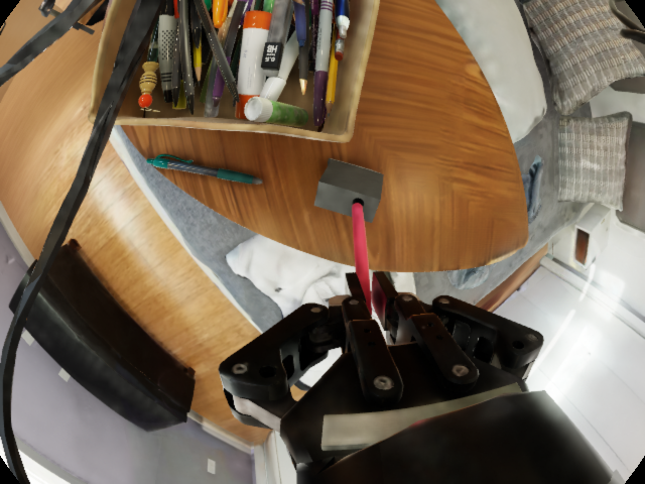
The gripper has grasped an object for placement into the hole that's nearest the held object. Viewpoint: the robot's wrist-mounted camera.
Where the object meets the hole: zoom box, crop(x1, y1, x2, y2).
crop(300, 170, 410, 280)
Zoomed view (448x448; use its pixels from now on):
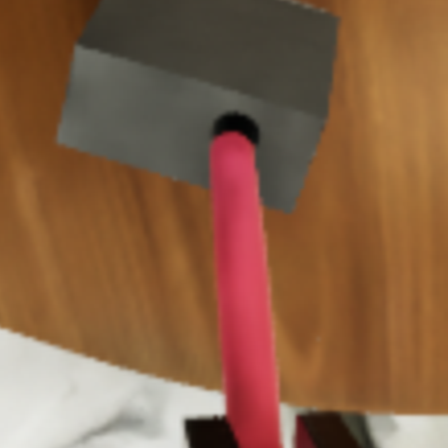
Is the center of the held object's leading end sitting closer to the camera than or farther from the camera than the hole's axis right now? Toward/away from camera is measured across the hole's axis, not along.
Closer
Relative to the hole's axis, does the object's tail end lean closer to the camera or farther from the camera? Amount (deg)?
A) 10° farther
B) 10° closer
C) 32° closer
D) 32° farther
A
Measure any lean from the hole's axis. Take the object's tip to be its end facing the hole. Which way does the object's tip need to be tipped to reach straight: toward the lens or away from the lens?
Away from the lens, by 10°.
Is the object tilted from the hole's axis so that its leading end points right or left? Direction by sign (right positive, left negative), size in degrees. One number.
-14
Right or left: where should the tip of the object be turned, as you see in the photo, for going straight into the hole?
right
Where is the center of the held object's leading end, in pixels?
(230, 142)
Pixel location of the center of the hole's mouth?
(235, 133)
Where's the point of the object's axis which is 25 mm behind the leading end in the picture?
(238, 233)
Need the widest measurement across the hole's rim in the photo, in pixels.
50
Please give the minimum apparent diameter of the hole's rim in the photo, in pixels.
41
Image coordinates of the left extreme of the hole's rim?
(211, 127)
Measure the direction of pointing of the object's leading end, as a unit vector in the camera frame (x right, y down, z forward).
[0.03, -0.78, 0.63]
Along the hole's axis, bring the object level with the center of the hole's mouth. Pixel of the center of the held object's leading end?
(236, 120)
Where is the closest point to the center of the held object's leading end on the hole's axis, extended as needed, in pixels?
(229, 155)
